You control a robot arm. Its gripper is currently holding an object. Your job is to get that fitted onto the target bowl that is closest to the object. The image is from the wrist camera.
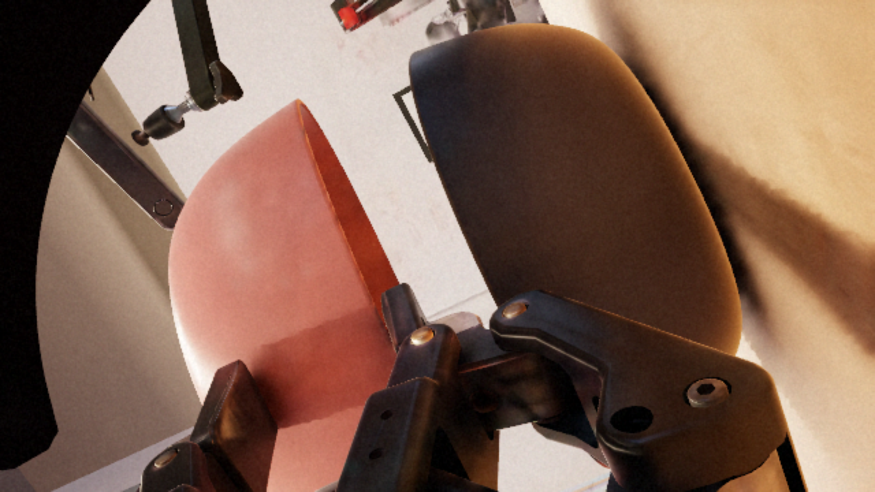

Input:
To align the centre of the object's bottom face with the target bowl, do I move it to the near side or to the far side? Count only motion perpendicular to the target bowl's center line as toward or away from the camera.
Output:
far side
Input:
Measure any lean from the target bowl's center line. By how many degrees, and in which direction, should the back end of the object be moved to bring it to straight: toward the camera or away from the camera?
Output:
16°, away from the camera
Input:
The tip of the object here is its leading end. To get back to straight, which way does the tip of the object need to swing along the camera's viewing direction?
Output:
Toward the camera
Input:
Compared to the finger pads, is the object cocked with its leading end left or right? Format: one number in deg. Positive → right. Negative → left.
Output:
+88
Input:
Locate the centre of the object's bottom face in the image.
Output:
x=400, y=308
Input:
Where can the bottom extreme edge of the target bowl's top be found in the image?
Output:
x=615, y=454
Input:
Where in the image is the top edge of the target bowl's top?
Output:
x=426, y=58
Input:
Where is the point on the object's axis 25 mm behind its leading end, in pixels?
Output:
x=339, y=335
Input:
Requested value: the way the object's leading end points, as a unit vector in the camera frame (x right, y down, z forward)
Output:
[0.91, -0.41, 0.03]
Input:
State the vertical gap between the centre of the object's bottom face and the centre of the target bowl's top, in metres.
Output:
0.047
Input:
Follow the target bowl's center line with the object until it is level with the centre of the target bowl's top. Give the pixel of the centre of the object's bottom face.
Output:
x=512, y=255
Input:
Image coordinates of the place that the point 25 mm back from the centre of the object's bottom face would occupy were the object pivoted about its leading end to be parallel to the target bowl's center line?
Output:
x=344, y=333
